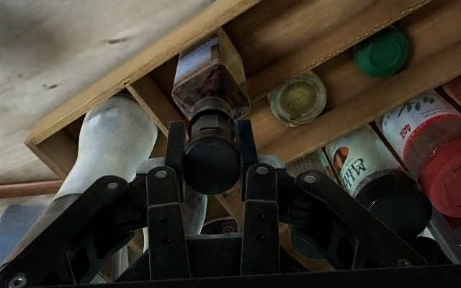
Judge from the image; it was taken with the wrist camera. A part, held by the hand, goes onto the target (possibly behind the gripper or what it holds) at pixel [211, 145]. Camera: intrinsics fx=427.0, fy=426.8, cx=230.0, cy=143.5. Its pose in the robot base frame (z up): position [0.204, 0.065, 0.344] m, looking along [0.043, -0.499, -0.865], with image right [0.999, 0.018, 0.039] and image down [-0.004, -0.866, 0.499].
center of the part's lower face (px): (211, 155)
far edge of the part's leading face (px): (211, 182)
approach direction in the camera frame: [-0.04, -0.50, 0.87]
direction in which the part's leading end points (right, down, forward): [-0.06, -0.25, 0.97]
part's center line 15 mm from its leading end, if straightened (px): (211, 173)
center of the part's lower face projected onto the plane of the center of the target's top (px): (211, 140)
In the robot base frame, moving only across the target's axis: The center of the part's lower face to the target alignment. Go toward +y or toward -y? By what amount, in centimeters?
-y, 0.3 cm
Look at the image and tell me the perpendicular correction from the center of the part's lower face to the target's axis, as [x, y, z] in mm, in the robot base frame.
[0.3, -2.6, 0.0]
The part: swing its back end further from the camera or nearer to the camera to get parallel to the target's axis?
further
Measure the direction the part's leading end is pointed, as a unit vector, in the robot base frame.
[-0.01, -0.27, -0.96]
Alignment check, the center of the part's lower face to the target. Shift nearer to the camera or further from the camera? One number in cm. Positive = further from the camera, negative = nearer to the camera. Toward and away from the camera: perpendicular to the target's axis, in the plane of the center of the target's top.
0.3
